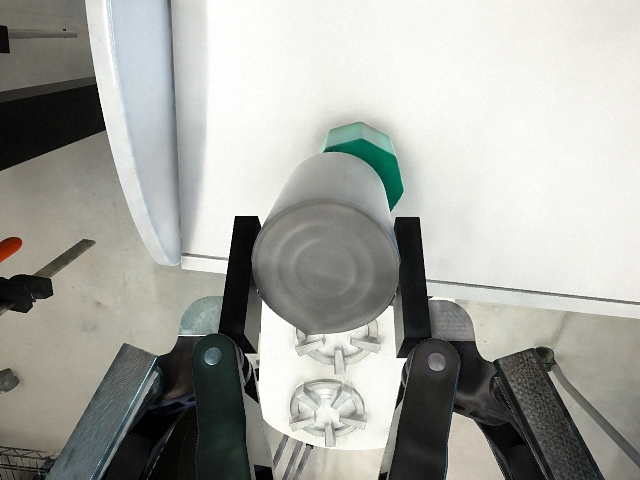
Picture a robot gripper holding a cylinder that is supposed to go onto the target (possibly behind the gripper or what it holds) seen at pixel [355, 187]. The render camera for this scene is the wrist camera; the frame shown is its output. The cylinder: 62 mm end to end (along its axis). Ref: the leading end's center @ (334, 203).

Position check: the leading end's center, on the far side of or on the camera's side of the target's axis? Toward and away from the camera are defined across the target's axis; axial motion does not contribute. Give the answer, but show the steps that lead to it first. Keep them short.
Leading end at (334, 203), target at (355, 187)
Gap along the axis ≈ 8.9 mm
Pushed straight on, it lands at (334, 196)
Its miss has a component of 10.0 px away from the camera
Scale that way ≈ 2.22 px/mm
Offset = 10.0 / 2.22 = 4.5 mm
Answer: far side

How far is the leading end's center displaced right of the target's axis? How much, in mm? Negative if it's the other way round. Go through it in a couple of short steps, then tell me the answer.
Leading end at (334, 203), target at (355, 187)
Gap along the axis ≈ 8.9 mm
Pushed straight on, it lands at (334, 196)
Its miss has a component of 20.5 px left
Scale that way ≈ 2.33 px/mm
Offset = 20.5 / 2.33 = 8.8 mm
Answer: -8.8

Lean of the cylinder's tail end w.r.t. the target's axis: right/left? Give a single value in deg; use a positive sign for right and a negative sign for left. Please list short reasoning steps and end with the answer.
Leading end at (334, 203)
50 mm back along its center line: (327, 254)
If it were straight, that would be at (327, 258)
The difference has a component of 0.8 px left
At about 3.21 px/mm, that's 0.8 / 3.21 = 0.2 mm
Its tail end leans asin(0.2 / 50) = 0° that way
Answer: 0

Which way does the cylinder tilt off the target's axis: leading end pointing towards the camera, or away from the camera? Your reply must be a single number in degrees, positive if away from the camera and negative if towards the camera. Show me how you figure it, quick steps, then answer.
Leading end at (334, 203)
50 mm back along its center line: (327, 254)
If it were straight, that would be at (327, 258)
The difference has a component of 4.1 px towards the camera
At about 2.86 px/mm, that's 4.1 / 2.86 = 1.4 mm
Its tail end leans asin(1.4 / 50) = 2° that way, so its leading end points away from the camera
Answer: 2
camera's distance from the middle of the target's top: 19.2 cm
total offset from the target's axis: 9.9 mm
